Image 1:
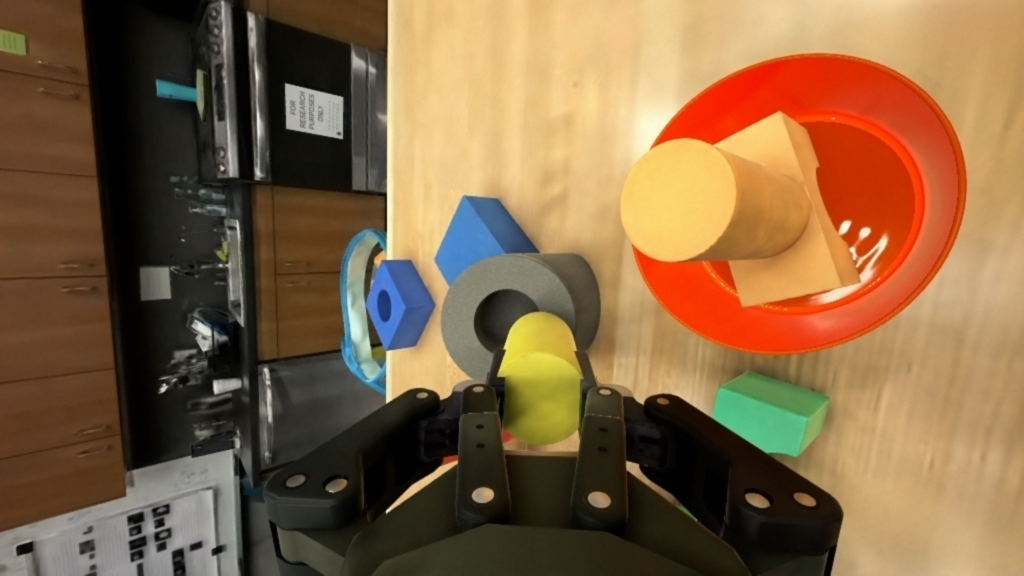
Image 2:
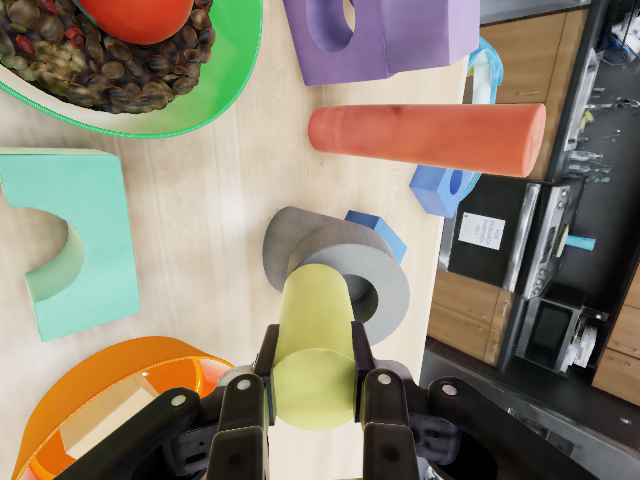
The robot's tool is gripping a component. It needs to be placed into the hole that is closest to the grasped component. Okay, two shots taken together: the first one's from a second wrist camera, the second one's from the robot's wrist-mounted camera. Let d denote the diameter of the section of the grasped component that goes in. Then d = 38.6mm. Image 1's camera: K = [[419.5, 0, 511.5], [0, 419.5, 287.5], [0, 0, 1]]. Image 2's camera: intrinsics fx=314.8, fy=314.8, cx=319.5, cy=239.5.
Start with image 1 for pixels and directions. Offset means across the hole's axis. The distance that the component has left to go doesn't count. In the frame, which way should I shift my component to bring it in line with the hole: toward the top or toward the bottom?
top
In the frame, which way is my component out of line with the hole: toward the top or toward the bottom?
bottom
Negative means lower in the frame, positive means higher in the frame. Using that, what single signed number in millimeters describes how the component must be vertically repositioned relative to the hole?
+11.1 mm
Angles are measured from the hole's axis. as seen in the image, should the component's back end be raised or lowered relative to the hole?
it should be raised.
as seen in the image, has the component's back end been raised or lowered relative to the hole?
it's been lowered.
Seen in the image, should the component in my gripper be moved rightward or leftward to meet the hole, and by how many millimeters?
Leftward, 18.9 mm
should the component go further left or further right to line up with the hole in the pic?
further left
